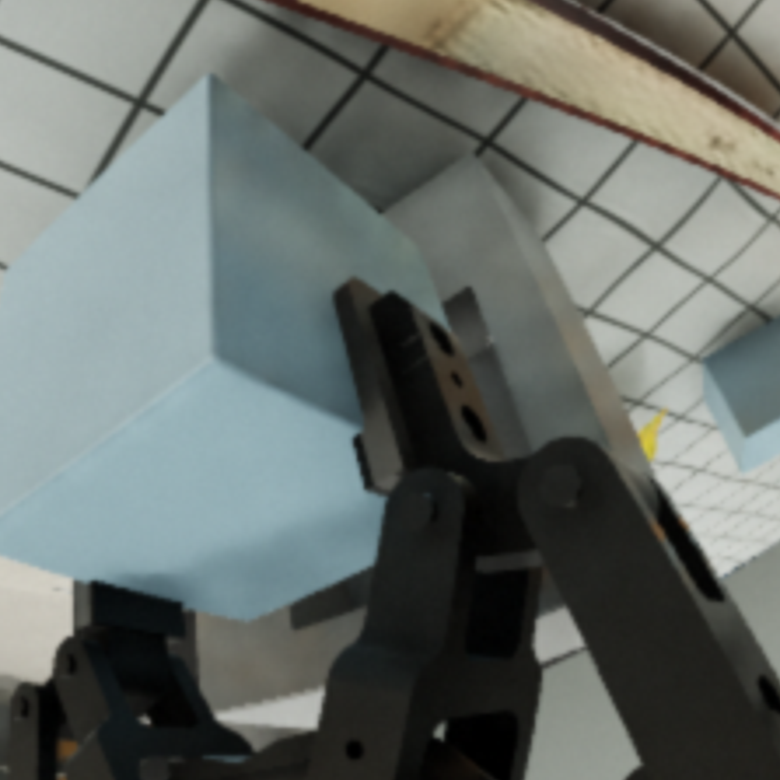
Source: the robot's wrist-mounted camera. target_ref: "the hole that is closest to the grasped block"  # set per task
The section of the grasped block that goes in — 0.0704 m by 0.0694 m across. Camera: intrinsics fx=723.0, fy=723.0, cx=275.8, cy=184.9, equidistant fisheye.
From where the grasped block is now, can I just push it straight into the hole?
Not yet. Swing the grasped block's rear end 3 degrees up in the image and 2 degrees closer to the camera, pivoting on its leading end. Move the grasped block 0.7 mm up in the image. Then slide it straight in.

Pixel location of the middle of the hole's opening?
(387, 458)

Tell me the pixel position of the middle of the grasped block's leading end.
(339, 435)

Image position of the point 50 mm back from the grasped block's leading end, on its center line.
(167, 349)

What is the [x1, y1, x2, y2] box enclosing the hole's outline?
[267, 284, 558, 631]

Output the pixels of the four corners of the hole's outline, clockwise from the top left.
(267, 406), (470, 284), (558, 524), (292, 631)

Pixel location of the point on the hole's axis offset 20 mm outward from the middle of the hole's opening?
(339, 431)

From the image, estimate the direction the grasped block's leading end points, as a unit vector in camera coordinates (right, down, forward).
[0.69, 0.52, 0.50]

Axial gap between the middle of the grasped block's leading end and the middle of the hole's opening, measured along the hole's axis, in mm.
19.6 mm

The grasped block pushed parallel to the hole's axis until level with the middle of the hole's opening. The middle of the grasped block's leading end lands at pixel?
(386, 461)
